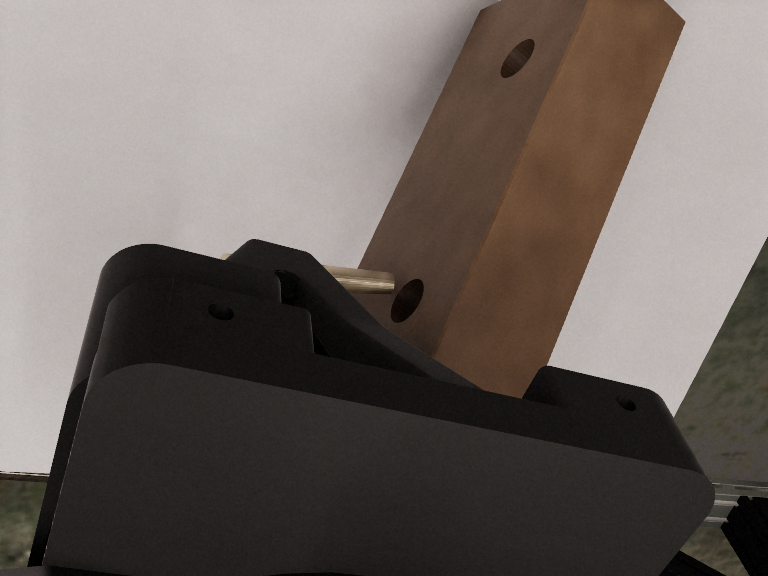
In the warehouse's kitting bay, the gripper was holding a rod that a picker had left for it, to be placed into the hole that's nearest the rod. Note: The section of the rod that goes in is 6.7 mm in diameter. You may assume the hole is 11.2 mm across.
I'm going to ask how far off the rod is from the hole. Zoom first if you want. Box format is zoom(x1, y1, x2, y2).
zoom(310, 190, 470, 350)
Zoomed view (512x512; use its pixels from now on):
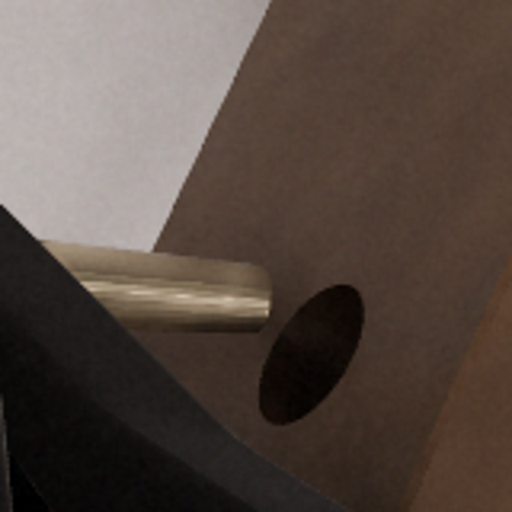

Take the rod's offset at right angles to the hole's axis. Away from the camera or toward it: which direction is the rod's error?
Away from the camera.

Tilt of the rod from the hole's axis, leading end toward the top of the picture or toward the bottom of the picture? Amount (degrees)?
24° up

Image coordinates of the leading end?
(257, 299)

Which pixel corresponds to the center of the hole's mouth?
(310, 354)

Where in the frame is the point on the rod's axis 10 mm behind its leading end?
(134, 290)

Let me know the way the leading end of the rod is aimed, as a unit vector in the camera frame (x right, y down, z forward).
[0.88, 0.06, 0.48]

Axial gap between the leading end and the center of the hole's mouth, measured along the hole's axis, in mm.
2.0 mm

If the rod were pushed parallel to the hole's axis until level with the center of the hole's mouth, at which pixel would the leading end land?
(277, 312)

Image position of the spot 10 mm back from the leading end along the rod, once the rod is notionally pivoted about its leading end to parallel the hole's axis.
(150, 232)

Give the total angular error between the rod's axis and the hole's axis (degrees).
25
